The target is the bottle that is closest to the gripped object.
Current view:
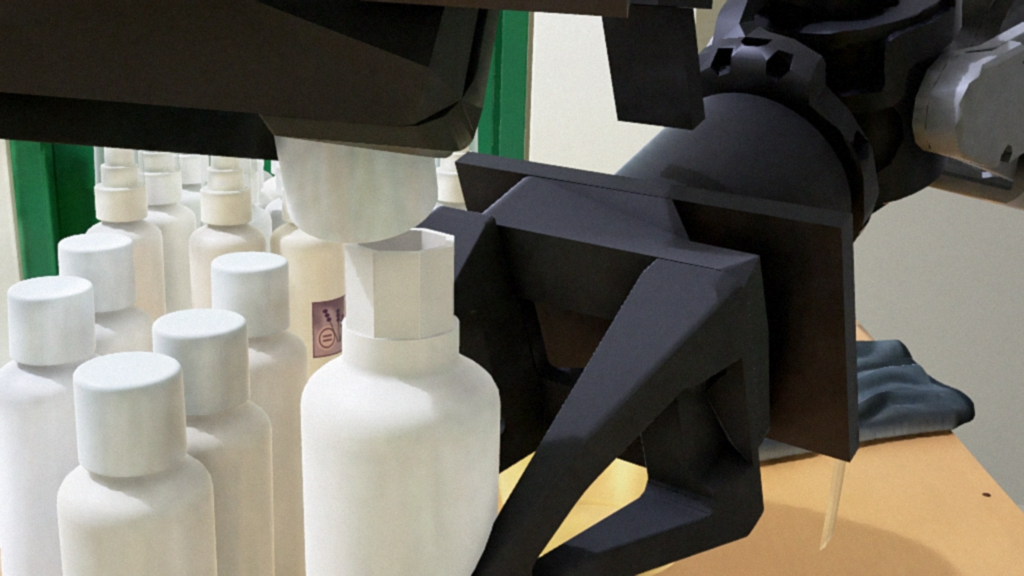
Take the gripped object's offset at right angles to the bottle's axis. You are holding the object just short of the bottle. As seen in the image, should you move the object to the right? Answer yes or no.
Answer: Yes

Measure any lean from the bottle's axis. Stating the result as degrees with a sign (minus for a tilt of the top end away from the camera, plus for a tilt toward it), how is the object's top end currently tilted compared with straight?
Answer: +22.2°

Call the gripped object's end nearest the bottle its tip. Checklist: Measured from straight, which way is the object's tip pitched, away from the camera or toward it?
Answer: The tip is pitched 22.2° away from the camera.

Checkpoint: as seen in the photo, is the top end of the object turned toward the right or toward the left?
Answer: left

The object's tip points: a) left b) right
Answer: b

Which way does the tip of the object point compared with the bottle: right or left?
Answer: Right

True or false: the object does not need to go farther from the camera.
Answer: False
